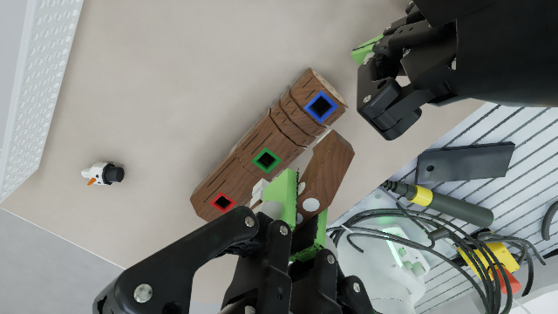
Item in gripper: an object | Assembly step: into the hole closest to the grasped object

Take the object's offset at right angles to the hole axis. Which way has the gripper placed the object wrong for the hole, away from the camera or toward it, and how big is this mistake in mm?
Toward the camera, 2.1 mm.
